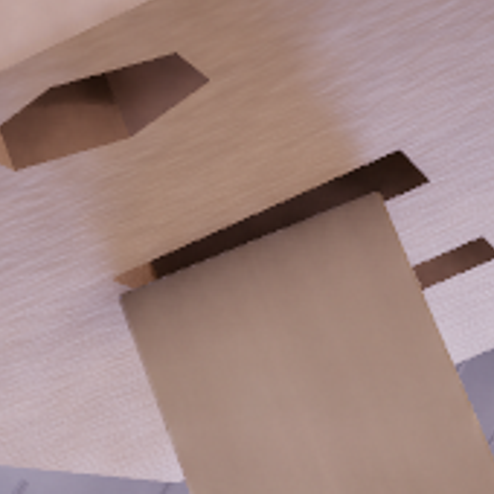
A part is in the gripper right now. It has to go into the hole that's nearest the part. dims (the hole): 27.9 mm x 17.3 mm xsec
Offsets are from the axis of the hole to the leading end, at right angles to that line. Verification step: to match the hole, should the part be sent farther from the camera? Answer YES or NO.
NO

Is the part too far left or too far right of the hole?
left
